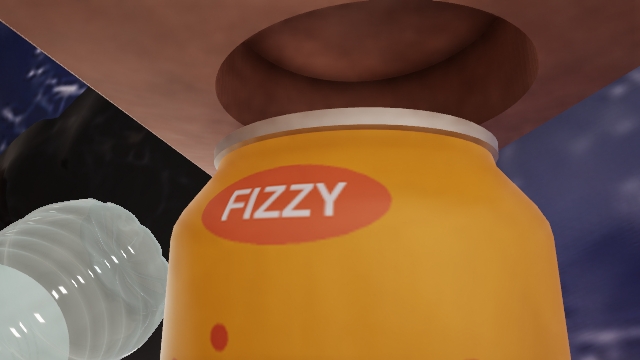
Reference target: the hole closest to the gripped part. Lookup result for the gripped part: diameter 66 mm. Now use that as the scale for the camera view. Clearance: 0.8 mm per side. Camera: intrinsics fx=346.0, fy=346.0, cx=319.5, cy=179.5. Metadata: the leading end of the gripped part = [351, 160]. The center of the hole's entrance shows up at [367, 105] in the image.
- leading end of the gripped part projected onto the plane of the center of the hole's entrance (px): [349, 94]
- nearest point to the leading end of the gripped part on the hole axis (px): [369, 167]
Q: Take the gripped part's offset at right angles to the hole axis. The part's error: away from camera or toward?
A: Toward the camera.
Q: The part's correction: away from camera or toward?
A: Away from the camera.
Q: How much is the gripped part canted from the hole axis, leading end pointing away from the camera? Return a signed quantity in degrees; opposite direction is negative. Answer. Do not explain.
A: 0
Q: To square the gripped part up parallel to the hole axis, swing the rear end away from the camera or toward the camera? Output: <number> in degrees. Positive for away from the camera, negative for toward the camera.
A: 0
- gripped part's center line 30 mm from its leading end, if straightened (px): [354, 314]
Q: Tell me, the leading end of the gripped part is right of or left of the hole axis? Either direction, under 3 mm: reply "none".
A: left
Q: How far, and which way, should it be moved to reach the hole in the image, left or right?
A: 4 mm right
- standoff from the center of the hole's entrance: 15 mm
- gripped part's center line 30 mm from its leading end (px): [354, 314]
